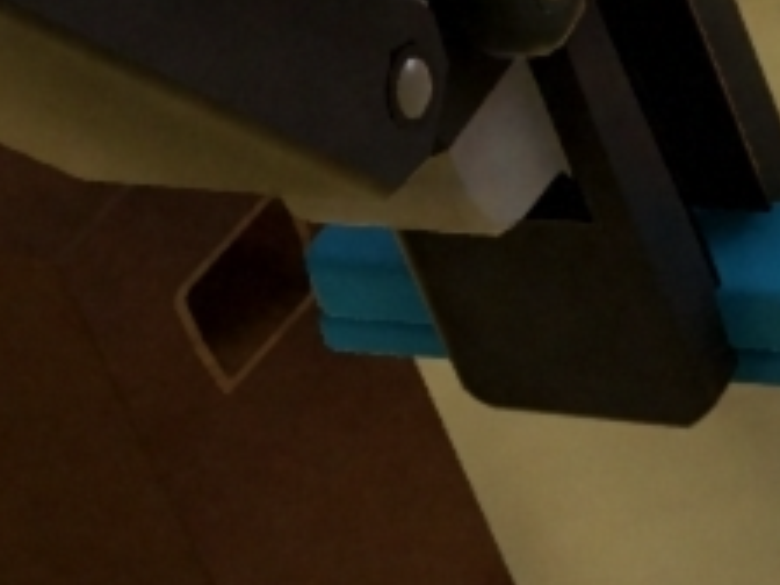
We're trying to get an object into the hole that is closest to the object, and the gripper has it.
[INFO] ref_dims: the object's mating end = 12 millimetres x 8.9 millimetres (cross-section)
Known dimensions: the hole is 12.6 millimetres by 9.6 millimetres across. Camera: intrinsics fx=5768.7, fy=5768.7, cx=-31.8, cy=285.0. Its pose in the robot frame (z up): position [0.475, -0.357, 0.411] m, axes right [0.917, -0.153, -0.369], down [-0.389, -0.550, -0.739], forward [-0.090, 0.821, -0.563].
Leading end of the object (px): [342, 264]
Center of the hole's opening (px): [252, 288]
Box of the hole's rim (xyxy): [187, 196, 310, 374]
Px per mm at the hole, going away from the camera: 8.5
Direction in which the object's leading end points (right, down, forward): [-0.80, -0.06, 0.60]
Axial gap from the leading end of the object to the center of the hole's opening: 8.0 mm
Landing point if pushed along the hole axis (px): [266, 245]
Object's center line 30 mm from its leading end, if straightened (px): [646, 337]
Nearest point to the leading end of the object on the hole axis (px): [328, 307]
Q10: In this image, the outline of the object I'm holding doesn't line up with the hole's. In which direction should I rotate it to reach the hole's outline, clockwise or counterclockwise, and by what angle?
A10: Counterclockwise, 6°.
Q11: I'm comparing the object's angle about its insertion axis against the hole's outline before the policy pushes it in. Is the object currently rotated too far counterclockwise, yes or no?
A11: No.
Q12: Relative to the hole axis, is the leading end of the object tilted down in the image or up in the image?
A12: Down
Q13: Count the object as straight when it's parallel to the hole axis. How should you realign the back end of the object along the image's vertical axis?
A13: Tilt it down
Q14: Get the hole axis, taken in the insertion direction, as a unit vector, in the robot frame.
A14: [-0.63, 0.78, 0.00]
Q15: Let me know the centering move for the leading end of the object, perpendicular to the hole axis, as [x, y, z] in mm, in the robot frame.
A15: [-2.3, -1.9, -1.9]
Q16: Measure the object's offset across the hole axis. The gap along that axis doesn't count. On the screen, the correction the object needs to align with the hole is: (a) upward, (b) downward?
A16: (b) downward
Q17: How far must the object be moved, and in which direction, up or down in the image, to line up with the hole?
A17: 3.5 mm down
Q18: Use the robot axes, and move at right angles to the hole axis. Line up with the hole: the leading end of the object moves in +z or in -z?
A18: -z
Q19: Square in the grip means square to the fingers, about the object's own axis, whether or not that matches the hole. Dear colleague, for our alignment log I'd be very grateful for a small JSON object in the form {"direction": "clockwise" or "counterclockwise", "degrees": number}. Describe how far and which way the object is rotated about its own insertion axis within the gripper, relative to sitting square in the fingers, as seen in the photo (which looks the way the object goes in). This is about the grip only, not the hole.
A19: {"direction": "clockwise", "degrees": 5}
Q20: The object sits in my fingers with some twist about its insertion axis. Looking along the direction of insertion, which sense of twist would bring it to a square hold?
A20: Counterclockwise
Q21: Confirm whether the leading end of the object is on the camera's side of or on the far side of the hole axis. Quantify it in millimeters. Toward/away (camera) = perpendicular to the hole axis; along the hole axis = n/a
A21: Far side, 0.4 mm
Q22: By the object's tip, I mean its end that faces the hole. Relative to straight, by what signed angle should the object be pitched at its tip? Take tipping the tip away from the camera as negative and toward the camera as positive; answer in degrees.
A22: -7°
